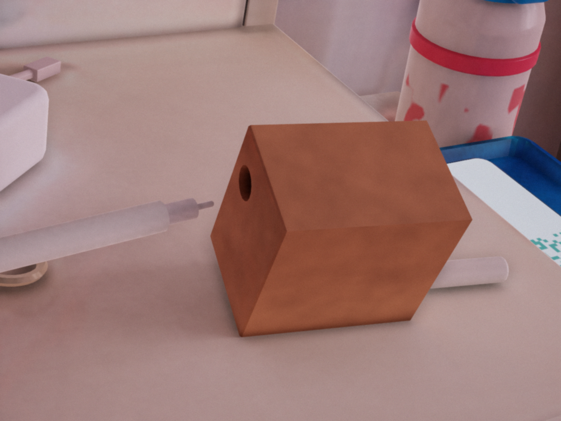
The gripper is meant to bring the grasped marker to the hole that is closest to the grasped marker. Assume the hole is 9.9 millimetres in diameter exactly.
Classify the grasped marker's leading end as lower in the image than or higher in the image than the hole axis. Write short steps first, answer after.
Leading end at [213, 203], hole at [245, 183]
Gap along the axis ≈ 9.5 mm
Pushed straight in, it lands at [247, 201]
Its miss has a component of 18.4 px toward the bottom of the picture
Scale that way ≈ 3.73 px/mm
Offset = 18.4 / 3.73 = 4.9 mm
Answer: Lower
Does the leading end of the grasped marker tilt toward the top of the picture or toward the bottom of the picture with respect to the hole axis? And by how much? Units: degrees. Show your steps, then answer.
Leading end at [213, 203]
50 mm back along its center line: [37, 245]
If it were straight, that would be at [22, 213]
The difference has a component of 32.5 px toward the bottom of the picture
At about 4.08 px/mm, that's 32.5 / 4.08 = 8.0 mm
Its rear end leans asin(8.0 / 50) = 9° that way, so its leading end points toward the top of the picture
Answer: 9° up
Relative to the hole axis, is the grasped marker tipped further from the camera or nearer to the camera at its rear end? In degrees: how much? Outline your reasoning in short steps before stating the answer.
If it were straight, the grasped marker would be seen about 72° from end-on
It's seen about 61° from end-on
Its rear end leans 72 - 61 = 11° nearer to the camera, so its leading end points further from the camera
Answer: 11° nearer
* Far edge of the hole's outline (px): [238, 183]
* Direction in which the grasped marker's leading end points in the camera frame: [0.82, -0.21, 0.54]
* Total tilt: 15°
